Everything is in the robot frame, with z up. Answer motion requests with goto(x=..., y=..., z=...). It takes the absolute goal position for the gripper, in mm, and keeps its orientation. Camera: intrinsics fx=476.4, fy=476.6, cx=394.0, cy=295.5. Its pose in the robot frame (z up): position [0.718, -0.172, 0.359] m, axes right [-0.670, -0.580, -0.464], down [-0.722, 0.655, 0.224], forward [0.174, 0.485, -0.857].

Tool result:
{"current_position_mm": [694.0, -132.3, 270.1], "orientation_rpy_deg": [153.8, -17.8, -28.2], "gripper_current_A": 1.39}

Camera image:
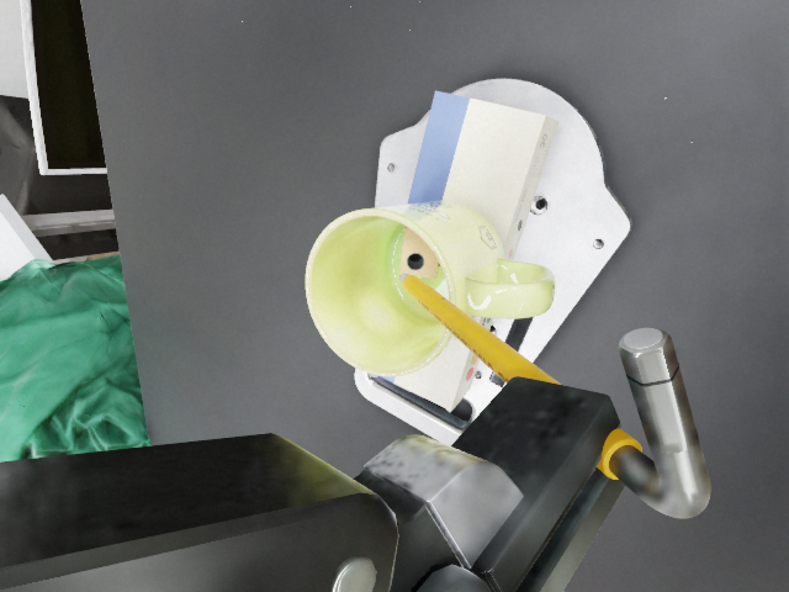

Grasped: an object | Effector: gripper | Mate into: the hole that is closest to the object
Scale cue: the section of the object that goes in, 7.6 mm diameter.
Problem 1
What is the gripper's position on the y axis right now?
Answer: -132.3
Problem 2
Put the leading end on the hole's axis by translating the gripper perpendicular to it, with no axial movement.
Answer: goto(x=690.0, y=-135.0, z=267.8)
